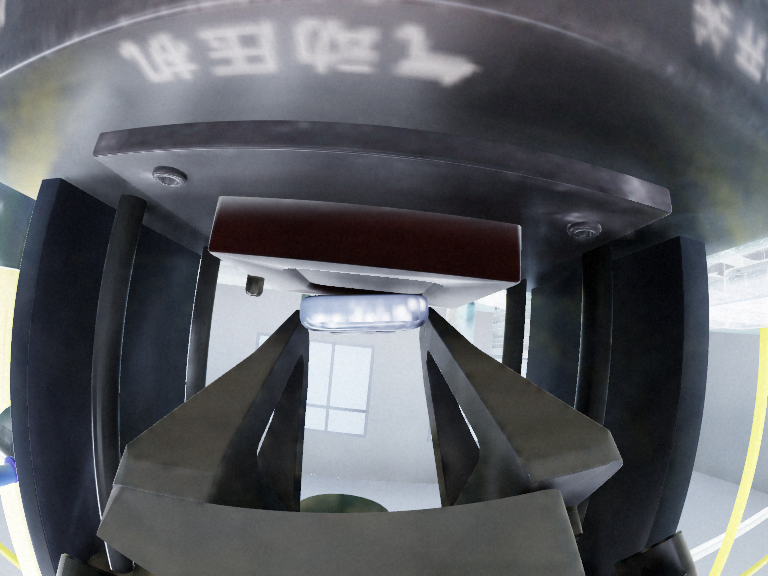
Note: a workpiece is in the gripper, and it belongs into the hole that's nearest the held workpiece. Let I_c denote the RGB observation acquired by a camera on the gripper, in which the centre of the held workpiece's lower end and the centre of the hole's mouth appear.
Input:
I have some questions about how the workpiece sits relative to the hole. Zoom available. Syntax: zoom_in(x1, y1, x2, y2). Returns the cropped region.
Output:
zoom_in(210, 150, 530, 470)
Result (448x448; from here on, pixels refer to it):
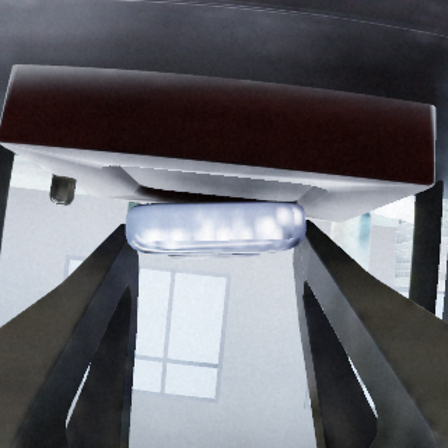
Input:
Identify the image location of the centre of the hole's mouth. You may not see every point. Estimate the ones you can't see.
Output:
(215, 193)
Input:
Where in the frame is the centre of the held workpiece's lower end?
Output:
(213, 210)
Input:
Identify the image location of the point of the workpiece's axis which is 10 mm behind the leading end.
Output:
(214, 252)
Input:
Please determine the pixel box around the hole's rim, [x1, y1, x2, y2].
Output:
[91, 162, 336, 214]
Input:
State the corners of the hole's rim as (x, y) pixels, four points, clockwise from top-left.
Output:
(91, 162), (336, 187), (298, 214), (137, 197)
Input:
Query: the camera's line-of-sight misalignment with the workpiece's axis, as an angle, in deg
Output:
85
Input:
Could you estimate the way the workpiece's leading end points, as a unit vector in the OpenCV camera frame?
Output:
[-0.03, -0.99, 0.12]
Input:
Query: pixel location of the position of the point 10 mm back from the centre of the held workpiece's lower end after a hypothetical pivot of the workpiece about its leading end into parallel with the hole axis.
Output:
(209, 251)
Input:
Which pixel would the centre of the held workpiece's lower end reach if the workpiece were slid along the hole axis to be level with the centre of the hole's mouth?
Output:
(215, 194)
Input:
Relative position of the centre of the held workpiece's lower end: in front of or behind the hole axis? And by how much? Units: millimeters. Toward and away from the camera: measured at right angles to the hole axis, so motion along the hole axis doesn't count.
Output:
Can't tell exactly from this view: probably between 8 mm in front and 3 mm behind. I'd look again from closer, or from another side.
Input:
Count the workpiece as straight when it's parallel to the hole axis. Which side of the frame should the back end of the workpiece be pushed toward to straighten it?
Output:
Left
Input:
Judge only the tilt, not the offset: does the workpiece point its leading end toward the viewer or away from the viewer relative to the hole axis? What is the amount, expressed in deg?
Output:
1° toward
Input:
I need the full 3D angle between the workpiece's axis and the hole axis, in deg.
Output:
7
